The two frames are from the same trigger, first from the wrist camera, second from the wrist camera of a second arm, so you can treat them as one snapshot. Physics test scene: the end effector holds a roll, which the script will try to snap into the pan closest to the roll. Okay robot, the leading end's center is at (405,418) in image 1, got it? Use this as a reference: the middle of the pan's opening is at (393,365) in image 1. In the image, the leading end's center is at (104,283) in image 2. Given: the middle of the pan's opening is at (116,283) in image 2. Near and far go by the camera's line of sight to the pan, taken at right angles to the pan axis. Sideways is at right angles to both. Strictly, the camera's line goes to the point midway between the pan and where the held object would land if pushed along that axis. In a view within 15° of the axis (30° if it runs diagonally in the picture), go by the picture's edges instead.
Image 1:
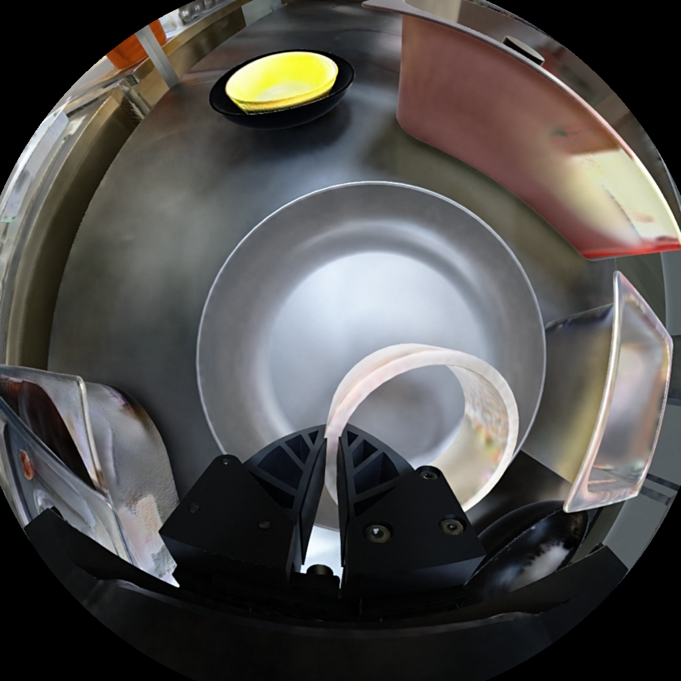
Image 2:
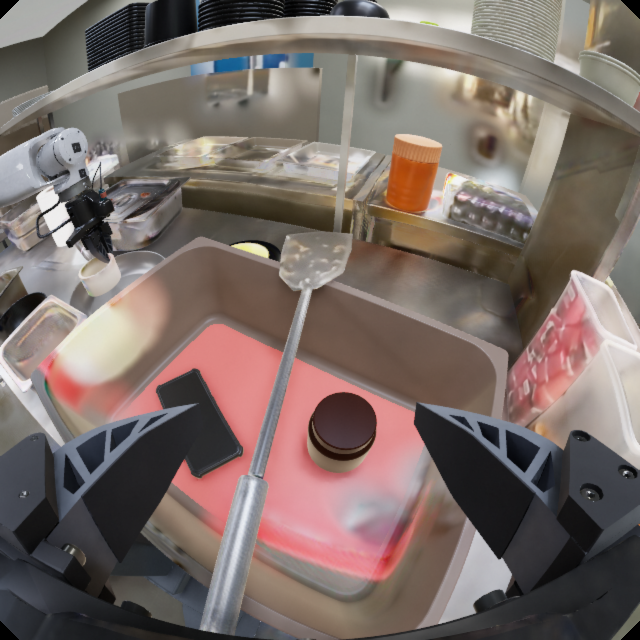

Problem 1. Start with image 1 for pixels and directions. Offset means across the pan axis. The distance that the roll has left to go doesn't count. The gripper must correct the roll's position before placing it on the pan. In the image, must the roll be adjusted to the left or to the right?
To the left
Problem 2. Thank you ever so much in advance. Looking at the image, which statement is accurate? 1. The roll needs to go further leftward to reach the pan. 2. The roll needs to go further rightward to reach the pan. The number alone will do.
1
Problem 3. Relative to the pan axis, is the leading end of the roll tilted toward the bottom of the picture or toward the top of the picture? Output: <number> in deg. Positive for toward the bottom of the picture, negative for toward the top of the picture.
-3
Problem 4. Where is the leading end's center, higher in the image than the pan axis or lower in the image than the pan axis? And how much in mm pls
lower, 31 mm
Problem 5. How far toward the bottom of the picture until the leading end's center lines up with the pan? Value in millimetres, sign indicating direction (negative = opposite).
-31
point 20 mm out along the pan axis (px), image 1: (401,367)
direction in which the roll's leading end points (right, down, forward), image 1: [0.00, -0.03, 1.00]
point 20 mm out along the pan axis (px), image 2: (113,275)
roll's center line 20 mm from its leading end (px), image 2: (100,275)
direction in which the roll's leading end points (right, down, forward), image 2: [0.01, 0.71, 0.71]
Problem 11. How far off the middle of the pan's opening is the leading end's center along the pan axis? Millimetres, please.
Unclear at this size: roughly 0 to 9 mm. A closer look would help.
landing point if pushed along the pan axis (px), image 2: (104,284)
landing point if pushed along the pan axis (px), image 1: (403,416)
